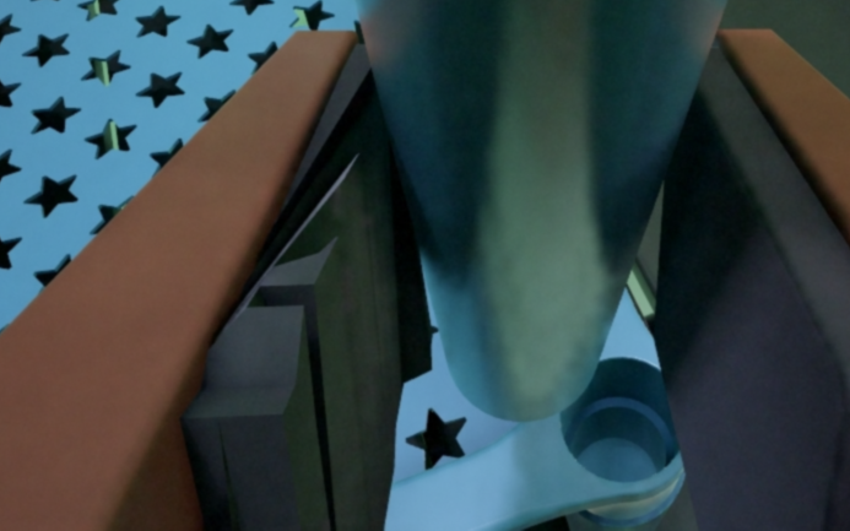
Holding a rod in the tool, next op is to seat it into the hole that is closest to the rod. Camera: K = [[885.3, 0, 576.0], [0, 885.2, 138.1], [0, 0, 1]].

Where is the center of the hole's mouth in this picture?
[623, 416]
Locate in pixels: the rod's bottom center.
[522, 347]
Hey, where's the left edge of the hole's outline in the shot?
[560, 415]
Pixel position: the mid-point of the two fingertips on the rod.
[537, 204]
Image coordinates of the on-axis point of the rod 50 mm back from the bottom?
[533, 116]
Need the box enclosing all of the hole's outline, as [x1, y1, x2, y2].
[560, 357, 685, 481]
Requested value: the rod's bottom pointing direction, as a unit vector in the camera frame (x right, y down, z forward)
[-0.07, 0.51, 0.86]
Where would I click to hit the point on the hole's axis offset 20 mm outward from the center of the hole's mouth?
[629, 365]
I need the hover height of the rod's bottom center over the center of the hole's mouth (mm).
39 mm
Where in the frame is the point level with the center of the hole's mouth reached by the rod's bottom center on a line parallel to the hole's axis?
[534, 453]
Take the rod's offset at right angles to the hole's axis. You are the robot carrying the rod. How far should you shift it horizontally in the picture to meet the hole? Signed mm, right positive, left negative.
+13 mm
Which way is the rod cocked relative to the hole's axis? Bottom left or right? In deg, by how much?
left, 4°
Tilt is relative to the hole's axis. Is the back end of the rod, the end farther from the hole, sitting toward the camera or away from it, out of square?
Toward the camera
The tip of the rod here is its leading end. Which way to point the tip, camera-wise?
Toward the camera.
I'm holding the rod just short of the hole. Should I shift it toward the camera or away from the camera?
I should shift it away from the camera.
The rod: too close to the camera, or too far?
Too close
